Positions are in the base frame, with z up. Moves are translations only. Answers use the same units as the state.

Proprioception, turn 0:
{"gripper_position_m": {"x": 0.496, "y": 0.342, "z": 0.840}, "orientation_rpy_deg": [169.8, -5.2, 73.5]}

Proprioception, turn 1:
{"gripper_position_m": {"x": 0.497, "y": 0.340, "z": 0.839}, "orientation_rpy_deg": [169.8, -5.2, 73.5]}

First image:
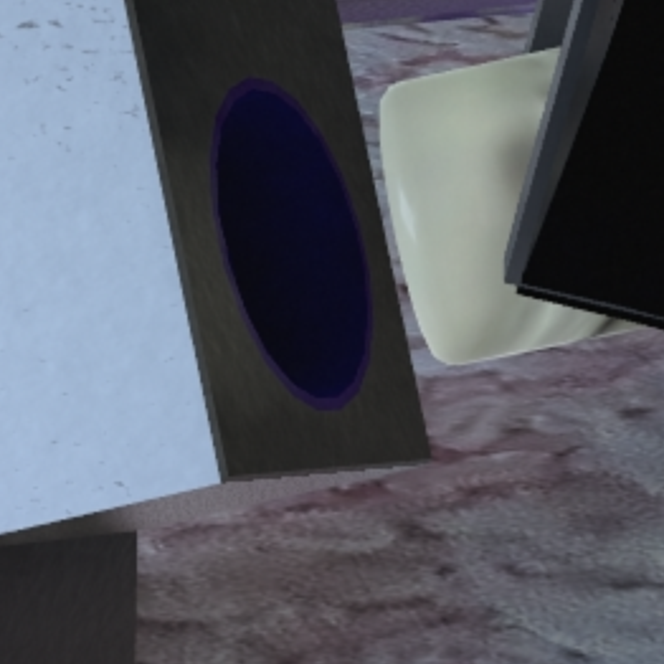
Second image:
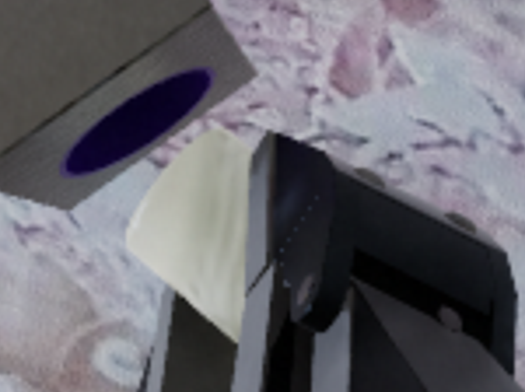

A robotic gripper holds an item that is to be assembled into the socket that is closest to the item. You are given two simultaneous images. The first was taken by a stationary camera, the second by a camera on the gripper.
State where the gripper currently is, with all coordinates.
{"x": 0.497, "y": 0.340, "z": 0.839}
